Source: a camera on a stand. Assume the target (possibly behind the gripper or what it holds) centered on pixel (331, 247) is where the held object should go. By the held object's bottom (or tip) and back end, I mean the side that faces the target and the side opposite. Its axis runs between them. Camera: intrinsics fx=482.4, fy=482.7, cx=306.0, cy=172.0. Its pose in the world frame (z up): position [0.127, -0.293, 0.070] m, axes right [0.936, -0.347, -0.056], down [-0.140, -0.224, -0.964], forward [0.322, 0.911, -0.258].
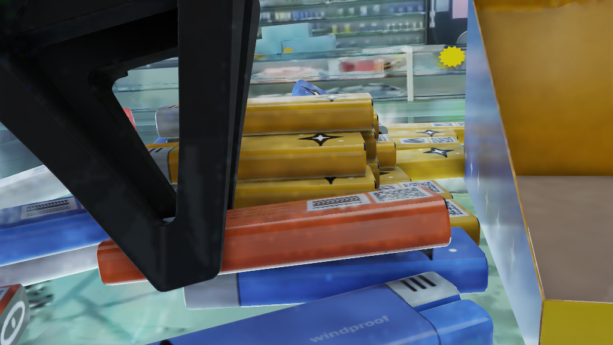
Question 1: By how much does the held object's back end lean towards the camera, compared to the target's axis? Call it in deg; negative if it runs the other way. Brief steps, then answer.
Bottom at (278, 256)
10 mm back along its center line: (272, 218)
If it were straight, that would be at (275, 219)
The difference has a component of 2.1 px away from the camera
At about 1.4 px/mm, that's 2.1 / 1.4 = 1.5 mm
Its back end leans asin(1.5 / 10) = 9° that way, so its bottom points towards the camera
Answer: -9
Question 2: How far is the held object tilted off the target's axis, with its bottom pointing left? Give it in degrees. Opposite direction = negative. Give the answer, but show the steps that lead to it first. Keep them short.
Bottom at (278, 256)
10 mm back along its center line: (272, 218)
If it were straight, that would be at (275, 219)
The difference has a component of 2.8 px left
At about 3.99 px/mm, that's 2.8 / 3.99 = 0.7 mm
Its back end leans asin(0.7 / 10) = 4° that way, so its bottom points right
Answer: -4
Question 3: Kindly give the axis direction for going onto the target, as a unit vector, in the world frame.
[0.00, 0.00, -1.00]
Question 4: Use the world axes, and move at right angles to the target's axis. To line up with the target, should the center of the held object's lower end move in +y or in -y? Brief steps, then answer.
Move right ≈ 14.7 mm, along [0.95, -0.32, 0.00]
Move away from the camera ≈ 15.8 mm, along [0.32, 0.95, 0.00]
y: 14.7 × -0.32 + 15.8 × 0.95 = 10.3 mm
Answer: +y
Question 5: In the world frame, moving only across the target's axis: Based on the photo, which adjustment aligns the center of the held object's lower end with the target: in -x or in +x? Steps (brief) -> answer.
Move right ≈ 14.7 mm, along [0.95, -0.32, 0.00]
Move away from the camera ≈ 15.8 mm, along [0.32, 0.95, 0.00]
x: 14.7 × 0.95 + 15.8 × 0.32 = 19.0 mm
Answer: +x
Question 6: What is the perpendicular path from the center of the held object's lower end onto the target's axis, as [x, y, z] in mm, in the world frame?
[19.0, 10.2, 0.0]
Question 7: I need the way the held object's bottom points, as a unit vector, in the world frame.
[0.02, -0.16, -0.99]
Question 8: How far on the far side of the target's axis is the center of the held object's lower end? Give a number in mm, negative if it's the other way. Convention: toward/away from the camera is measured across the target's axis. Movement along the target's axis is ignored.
-15.8
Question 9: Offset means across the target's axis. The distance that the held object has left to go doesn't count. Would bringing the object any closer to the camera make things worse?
Yes
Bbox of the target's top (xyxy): [179, 224, 489, 273]
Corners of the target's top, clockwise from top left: (197, 239), (461, 224), (489, 256), (179, 273)
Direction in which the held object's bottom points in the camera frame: [0.13, 0.99, 0.11]
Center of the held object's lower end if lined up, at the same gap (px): (330, 229)
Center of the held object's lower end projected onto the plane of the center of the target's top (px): (279, 275)
